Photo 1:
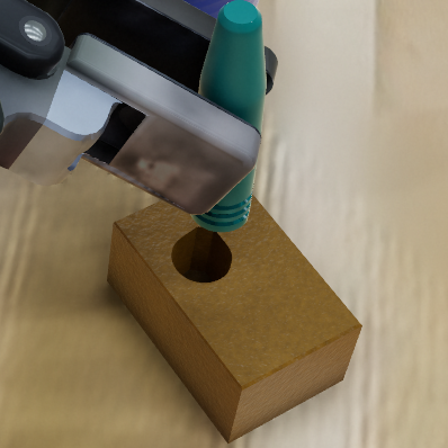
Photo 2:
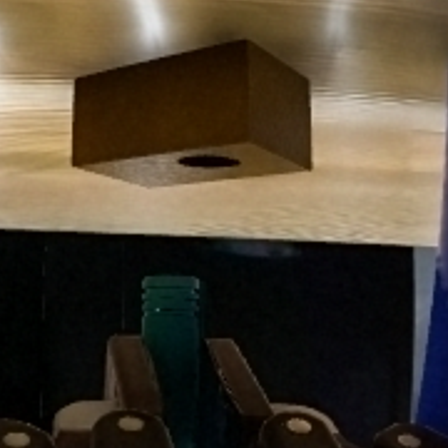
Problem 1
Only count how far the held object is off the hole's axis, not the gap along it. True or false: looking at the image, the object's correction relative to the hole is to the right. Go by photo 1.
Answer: False
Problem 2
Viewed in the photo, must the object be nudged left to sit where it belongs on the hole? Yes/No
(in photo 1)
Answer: Yes
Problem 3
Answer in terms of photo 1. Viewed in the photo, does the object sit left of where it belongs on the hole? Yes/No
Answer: No
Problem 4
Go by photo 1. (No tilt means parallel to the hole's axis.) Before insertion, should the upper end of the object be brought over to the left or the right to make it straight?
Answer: right
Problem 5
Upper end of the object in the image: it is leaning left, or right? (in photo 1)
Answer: left
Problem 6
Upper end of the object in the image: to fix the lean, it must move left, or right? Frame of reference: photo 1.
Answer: right
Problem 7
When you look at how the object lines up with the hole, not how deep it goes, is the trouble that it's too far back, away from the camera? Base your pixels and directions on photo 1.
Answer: No
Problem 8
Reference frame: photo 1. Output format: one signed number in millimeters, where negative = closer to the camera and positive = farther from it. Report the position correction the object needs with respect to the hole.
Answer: 7.2
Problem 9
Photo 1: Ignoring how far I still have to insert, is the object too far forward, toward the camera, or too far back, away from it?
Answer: It's too far forward.
